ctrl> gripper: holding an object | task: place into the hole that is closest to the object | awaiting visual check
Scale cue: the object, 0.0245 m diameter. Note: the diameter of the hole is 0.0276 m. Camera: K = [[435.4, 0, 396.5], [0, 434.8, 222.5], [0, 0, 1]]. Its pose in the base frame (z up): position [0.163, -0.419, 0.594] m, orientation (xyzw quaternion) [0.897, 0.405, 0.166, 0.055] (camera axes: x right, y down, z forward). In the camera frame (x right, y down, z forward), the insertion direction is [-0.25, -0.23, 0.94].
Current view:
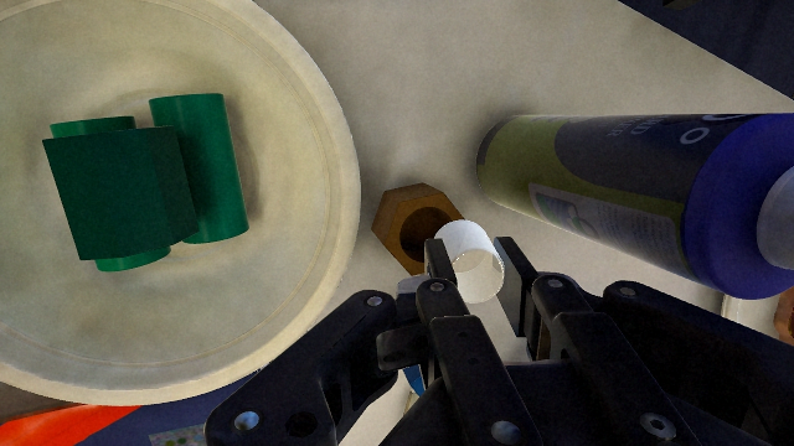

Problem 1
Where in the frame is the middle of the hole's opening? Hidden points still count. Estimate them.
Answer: [427, 235]
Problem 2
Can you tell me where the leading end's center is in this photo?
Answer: [460, 247]
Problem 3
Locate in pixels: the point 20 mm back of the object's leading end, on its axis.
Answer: [469, 264]
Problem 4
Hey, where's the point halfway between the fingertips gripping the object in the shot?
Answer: [466, 258]
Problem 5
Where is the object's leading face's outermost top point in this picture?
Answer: [461, 219]
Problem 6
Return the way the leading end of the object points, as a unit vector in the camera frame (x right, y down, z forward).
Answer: [-0.04, -0.28, 0.96]
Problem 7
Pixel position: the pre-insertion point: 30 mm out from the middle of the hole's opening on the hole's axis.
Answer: [450, 254]
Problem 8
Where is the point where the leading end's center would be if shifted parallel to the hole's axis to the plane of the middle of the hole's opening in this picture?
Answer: [440, 232]
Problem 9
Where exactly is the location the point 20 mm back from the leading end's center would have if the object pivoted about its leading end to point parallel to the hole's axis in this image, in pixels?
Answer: [480, 262]
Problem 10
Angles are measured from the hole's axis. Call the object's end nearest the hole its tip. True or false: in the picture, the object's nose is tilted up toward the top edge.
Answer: True
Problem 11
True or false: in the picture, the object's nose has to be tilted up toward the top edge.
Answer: False
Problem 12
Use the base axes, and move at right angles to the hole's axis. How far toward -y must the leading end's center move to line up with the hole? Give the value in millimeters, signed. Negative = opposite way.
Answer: +5
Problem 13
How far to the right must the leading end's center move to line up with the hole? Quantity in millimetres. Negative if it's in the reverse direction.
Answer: -6
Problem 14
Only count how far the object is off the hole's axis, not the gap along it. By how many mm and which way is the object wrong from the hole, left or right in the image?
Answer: 6 mm right
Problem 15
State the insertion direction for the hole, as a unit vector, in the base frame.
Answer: [0.00, 0.00, -1.00]
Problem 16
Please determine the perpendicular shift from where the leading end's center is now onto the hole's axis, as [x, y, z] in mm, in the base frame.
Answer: [-3.3, -5.4, 0.0]
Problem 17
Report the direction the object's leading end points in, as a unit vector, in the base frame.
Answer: [0.11, 0.19, -0.98]
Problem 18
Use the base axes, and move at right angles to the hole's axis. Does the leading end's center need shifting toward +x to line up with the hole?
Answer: no
